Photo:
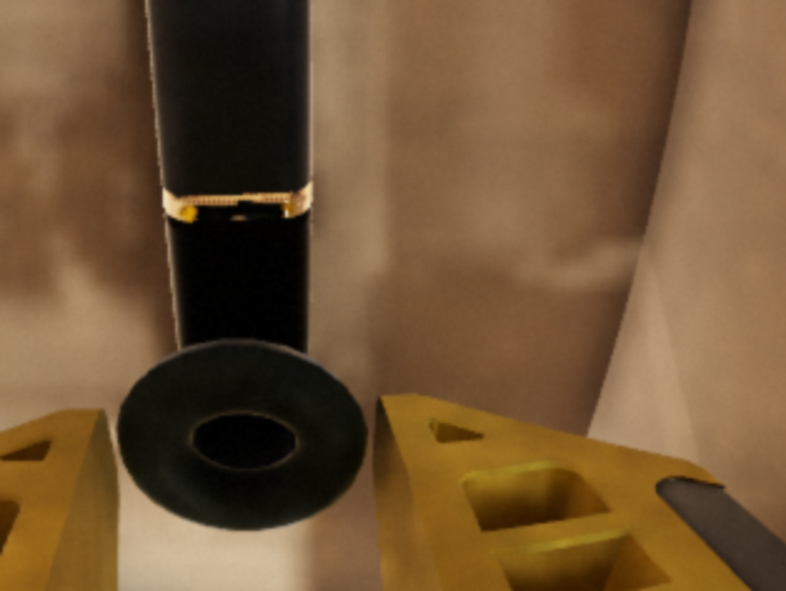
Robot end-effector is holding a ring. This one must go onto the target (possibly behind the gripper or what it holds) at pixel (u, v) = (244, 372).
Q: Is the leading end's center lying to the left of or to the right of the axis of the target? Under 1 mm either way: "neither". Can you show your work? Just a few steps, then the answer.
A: Leading end at [242, 421], target at [244, 372]
Gap along the axis ≈ 4.6 mm
Pushed straight on, it lands at [242, 392]
Its miss has a component of 3.1 px to the left
Scale that way ≈ 9.02 px/mm
Offset = 3.1 / 9.02 = 0.3 mm
Answer: neither
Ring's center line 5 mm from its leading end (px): [243, 455]
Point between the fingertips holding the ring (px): [242, 429]
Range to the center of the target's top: 9.8 cm
